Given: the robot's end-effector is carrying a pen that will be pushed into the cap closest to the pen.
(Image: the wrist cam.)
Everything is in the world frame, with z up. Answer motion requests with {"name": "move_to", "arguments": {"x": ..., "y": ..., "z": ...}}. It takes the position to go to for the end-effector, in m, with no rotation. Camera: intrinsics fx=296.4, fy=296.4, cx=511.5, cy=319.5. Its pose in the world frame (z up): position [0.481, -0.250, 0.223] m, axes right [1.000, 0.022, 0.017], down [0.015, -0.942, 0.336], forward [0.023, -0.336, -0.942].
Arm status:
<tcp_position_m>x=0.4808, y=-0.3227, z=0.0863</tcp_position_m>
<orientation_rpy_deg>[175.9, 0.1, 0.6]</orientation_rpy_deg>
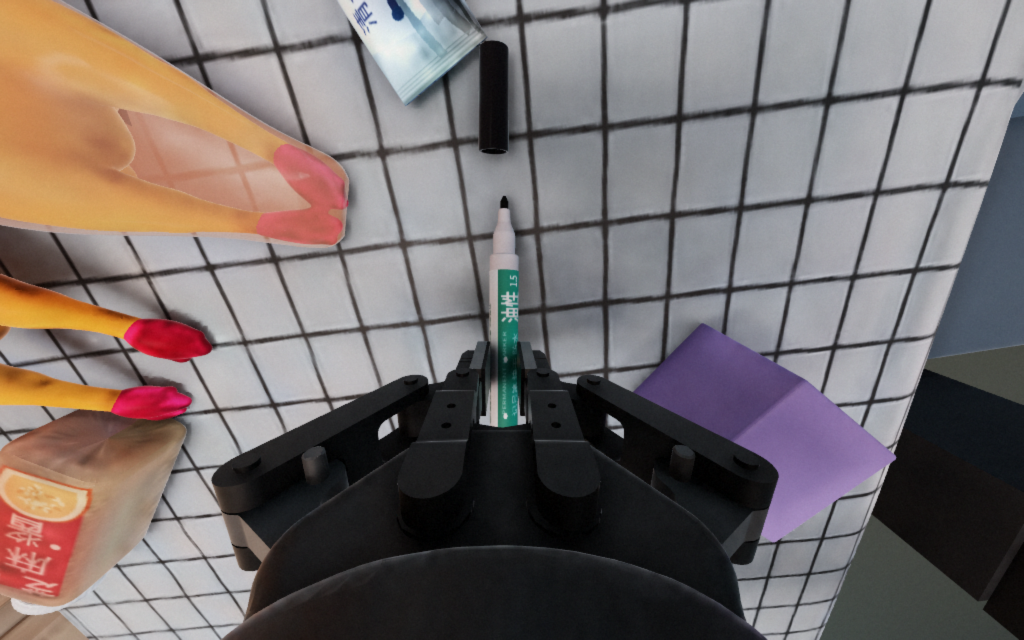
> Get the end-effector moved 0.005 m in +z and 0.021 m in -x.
{"name": "move_to", "arguments": {"x": 0.4598, "y": -0.3227, "z": 0.0913}}

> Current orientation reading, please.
[175.9, 0.1, 0.6]
